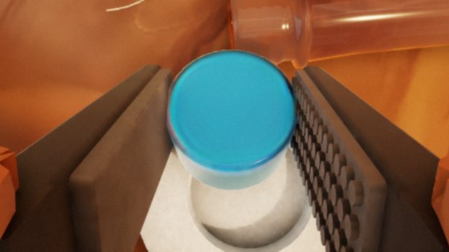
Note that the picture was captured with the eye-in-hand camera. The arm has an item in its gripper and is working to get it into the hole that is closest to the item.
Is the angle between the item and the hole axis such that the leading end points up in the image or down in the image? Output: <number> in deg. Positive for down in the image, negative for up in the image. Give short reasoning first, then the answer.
Leading end at (231, 135)
20 mm back along its center line: (231, 105)
If it were straight, that would be at (232, 130)
The difference has a component of 24.9 px up in the image
At about 4.17 px/mm, that's 24.9 / 4.17 = 6.0 mm
Its back end leans asin(6.0 / 20) = 17° that way, so its leading end points down in the image
Answer: 17
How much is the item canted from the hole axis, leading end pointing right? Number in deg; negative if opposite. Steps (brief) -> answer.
Leading end at (231, 135)
20 mm back along its center line: (231, 105)
If it were straight, that would be at (232, 130)
The difference has a component of 1.6 px left
At about 4.19 px/mm, that's 1.6 / 4.19 = 0.4 mm
Its back end leans asin(0.4 / 20) = 1° that way, so its leading end points right
Answer: 1
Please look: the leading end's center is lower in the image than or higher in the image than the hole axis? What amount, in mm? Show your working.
Leading end at (231, 135), hole at (251, 191)
Gap along the axis ≈ 5.6 mm
Pushed straight in, it lands at (231, 136)
Its miss has a component of 55.6 px up in the image
Scale that way ≈ 3.38 px/mm
Offset = 55.6 / 3.38 = 16.4 mm
Answer: Higher, 16.4 mm
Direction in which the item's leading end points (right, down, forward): [0.02, 0.38, 0.92]
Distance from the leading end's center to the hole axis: 17.5 mm
